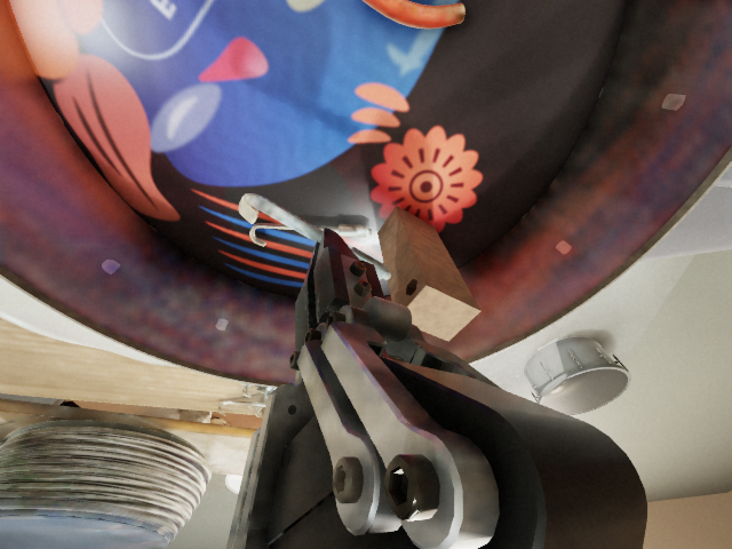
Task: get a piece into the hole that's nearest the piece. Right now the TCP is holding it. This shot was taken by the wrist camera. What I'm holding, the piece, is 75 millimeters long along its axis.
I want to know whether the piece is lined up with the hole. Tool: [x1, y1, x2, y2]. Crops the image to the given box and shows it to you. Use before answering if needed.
[340, 240, 460, 360]
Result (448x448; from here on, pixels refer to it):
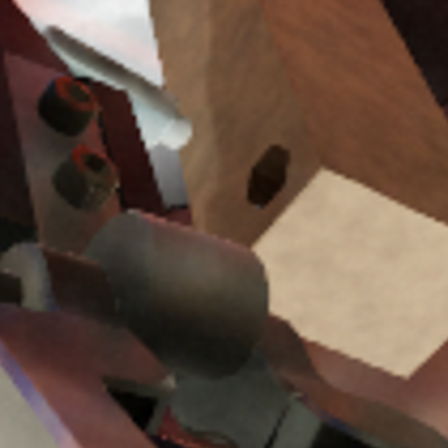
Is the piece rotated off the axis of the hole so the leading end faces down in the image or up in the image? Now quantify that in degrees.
down, 4°
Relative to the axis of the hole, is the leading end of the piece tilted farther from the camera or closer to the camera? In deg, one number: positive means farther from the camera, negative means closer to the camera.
-8
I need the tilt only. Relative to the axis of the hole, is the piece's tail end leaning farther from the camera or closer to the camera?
farther
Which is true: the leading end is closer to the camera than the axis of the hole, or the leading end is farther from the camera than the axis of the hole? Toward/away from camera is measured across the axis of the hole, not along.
farther
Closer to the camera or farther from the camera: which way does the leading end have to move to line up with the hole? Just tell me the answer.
closer
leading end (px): (186, 136)
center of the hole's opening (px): (267, 176)
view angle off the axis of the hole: 60°
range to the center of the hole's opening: 14.5 cm
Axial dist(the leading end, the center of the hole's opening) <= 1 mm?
no
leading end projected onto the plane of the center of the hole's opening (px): (248, 164)
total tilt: 9°
